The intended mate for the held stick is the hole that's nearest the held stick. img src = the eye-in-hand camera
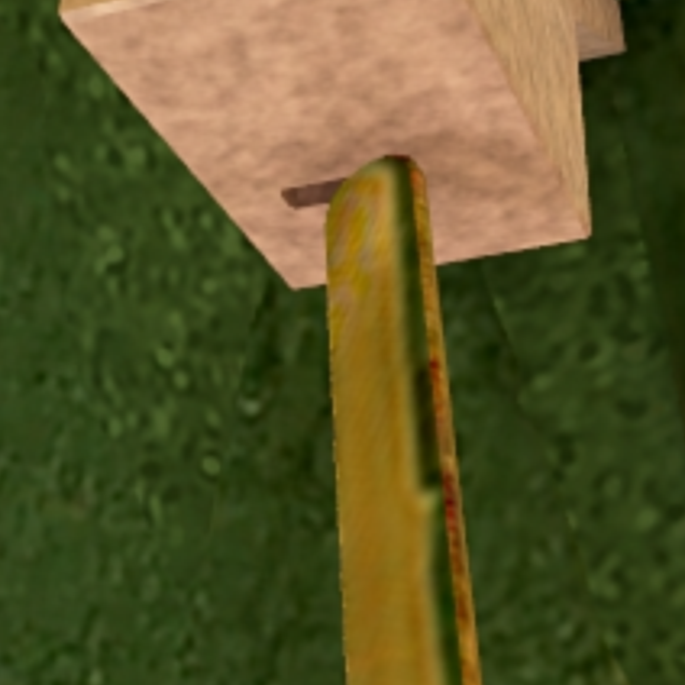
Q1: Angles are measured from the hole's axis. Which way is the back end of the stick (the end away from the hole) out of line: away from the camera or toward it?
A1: Toward it

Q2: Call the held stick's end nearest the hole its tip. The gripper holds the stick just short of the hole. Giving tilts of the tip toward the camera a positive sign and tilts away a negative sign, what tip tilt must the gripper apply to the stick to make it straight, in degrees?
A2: +13°

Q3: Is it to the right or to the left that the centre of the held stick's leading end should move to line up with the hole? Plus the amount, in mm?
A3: Left, 2 mm

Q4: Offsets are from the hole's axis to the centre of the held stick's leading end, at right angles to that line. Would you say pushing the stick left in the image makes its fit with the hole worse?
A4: No

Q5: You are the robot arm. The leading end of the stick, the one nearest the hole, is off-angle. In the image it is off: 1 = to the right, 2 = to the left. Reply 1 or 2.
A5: 2

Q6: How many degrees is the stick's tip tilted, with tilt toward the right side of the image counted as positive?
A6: -3°

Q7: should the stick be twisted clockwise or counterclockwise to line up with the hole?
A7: clockwise

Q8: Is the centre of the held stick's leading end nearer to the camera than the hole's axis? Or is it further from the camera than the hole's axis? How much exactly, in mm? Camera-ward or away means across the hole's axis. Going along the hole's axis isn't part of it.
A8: Nearer, 8 mm
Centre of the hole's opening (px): (345, 188)
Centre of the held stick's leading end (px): (371, 166)
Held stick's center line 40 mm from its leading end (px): (406, 596)
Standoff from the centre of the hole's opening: 3 mm
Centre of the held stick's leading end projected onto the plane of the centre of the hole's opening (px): (371, 139)
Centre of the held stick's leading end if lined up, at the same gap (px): (345, 215)
